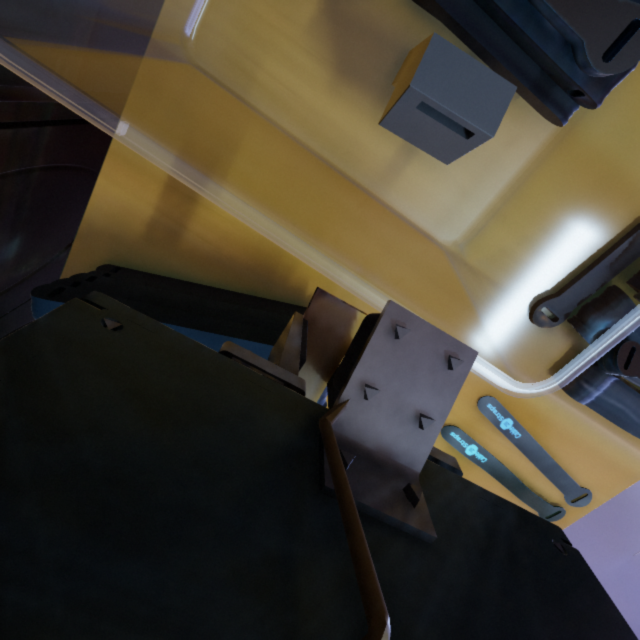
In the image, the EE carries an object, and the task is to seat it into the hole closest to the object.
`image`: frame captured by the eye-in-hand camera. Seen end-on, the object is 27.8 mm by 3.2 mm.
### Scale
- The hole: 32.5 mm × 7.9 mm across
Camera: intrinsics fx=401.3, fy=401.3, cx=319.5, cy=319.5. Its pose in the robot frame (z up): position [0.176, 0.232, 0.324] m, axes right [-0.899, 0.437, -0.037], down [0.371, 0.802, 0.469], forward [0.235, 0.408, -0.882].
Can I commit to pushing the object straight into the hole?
Not yet. Tilt the object's rear end 3.0° to the right and 10.8° nearer to the camera, pivoting on its leading end. Shift the object 8 mm to the right and 17 mm further from the camera. Then slide it straight in.

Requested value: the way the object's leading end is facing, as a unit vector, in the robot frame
[-0.78, -0.58, -0.25]

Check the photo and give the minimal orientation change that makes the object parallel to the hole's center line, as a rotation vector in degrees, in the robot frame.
[7, -9, 0]

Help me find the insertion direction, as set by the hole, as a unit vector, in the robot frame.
[-0.72, -0.54, -0.44]

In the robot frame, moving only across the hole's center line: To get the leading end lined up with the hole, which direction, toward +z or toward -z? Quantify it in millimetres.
14 mm -z

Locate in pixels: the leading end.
(343, 299)

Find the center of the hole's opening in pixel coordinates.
(445, 120)

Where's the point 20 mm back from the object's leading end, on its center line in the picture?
(324, 336)

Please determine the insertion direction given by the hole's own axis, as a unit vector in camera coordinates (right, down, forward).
[0.42, -0.91, 0.00]

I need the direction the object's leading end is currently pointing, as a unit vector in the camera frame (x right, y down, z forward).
[0.45, -0.87, -0.19]

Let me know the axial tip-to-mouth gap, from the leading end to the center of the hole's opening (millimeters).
106

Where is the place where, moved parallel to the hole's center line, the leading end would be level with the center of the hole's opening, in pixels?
(439, 95)
